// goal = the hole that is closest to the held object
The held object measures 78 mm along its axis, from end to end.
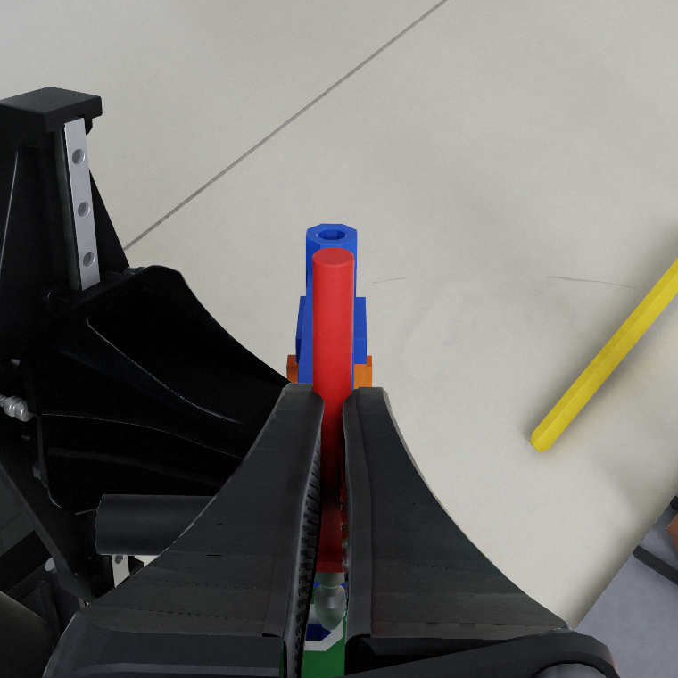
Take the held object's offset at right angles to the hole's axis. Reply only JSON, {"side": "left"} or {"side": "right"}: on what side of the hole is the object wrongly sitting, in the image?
{"side": "right"}

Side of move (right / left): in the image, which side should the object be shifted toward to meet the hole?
Left

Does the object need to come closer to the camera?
No.

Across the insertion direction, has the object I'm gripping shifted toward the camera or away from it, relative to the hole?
It has shifted toward the camera.
